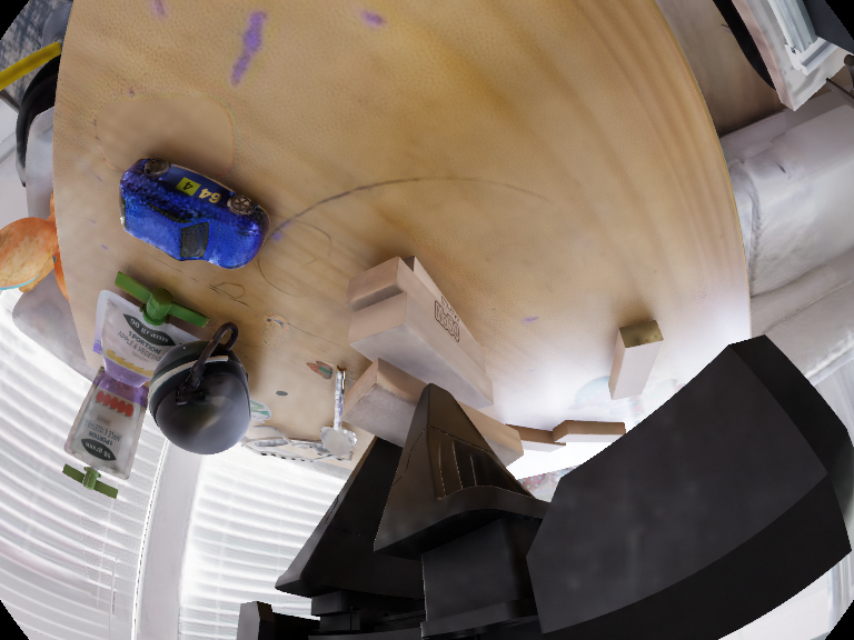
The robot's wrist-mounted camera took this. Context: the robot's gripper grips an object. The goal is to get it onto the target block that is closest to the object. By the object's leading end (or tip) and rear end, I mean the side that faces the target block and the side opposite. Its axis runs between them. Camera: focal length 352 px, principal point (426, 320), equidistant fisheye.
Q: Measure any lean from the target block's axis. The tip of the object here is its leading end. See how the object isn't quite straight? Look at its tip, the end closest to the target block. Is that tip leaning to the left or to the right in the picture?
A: Left

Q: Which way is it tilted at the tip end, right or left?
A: left

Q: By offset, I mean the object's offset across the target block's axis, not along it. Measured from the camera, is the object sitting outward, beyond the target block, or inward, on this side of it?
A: Outward

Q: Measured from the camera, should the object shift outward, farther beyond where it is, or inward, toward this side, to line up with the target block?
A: Inward

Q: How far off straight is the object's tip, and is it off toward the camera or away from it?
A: 20°, away from the camera

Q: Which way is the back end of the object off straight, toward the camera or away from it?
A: Toward the camera, by 20°.

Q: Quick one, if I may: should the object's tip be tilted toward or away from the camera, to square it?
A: Toward

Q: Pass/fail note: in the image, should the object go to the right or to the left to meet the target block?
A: To the left

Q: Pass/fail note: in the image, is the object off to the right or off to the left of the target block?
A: Off to the right

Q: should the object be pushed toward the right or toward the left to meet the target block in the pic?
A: toward the left

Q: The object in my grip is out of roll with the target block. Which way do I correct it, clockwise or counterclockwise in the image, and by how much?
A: Clockwise, by 20°.
